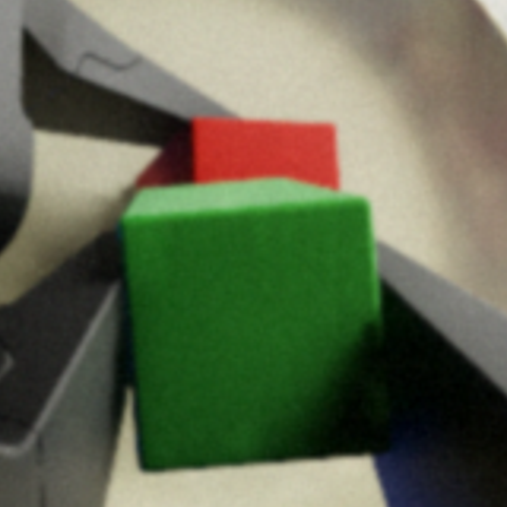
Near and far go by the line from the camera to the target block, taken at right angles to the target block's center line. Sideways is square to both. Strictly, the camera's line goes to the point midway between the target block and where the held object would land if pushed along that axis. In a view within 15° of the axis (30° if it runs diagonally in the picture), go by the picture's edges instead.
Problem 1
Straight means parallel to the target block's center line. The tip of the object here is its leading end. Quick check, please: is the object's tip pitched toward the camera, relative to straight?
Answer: No
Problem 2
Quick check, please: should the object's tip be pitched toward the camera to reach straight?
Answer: Yes
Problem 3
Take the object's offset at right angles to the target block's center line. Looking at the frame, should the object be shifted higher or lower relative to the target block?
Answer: Higher
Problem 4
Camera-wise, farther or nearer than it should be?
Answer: Nearer
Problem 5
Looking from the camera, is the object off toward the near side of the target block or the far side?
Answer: Near side
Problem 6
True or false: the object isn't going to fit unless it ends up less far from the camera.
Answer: False
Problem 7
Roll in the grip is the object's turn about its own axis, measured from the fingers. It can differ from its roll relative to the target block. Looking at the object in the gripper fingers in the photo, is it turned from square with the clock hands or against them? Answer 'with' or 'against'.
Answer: against
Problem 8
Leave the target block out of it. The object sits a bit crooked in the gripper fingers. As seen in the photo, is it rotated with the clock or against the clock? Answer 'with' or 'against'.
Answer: against
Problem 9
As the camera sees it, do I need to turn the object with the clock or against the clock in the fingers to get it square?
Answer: with
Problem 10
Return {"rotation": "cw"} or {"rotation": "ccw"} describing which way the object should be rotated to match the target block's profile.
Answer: {"rotation": "cw"}
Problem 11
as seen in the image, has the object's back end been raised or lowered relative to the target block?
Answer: it's been lowered.
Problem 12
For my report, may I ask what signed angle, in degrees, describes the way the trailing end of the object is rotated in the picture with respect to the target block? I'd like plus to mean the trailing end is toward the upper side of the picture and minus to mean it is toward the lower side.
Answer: -7°
